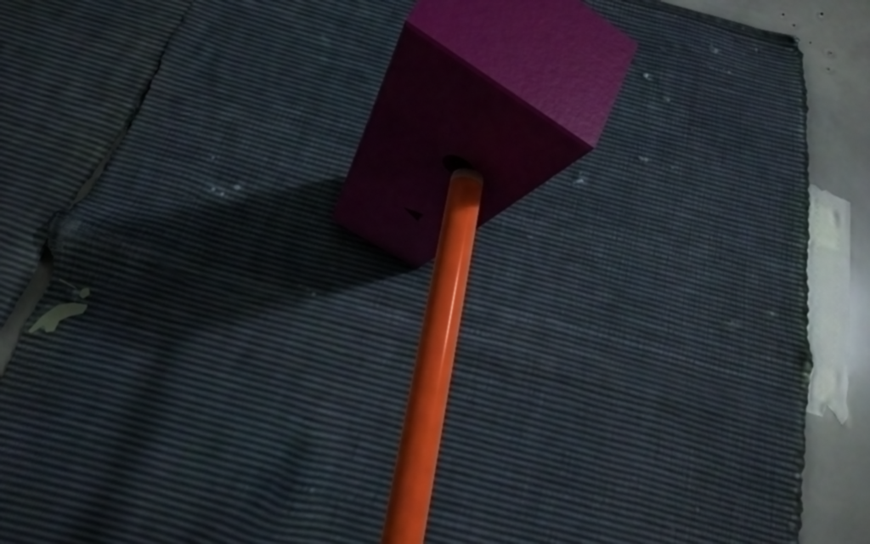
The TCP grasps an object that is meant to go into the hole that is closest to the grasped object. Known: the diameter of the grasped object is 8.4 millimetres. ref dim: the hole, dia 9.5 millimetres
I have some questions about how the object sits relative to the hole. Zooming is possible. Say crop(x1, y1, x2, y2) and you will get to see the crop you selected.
crop(380, 120, 530, 270)
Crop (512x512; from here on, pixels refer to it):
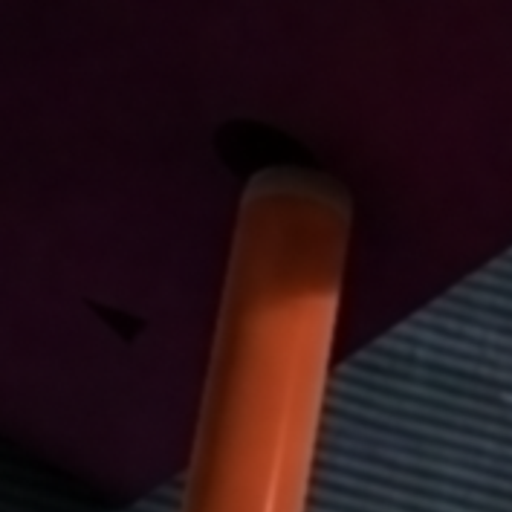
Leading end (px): (299, 194)
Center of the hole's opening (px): (268, 160)
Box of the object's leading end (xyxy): [244, 163, 353, 223]
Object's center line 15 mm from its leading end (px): (266, 373)
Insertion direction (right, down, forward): [0.42, -0.85, 0.30]
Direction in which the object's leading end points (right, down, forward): [0.18, -0.93, 0.33]
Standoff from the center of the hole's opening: 3 mm
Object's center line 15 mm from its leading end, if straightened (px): (215, 357)
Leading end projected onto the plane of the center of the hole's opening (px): (313, 165)
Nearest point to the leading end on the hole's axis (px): (253, 188)
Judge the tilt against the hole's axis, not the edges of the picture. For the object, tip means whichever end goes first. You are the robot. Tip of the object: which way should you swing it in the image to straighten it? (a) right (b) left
a
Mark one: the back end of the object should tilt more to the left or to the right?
left
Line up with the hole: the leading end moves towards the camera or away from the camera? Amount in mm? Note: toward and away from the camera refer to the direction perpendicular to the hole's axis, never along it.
Away, 2 mm
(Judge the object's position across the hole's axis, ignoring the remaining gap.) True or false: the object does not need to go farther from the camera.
False
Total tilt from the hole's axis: 15°
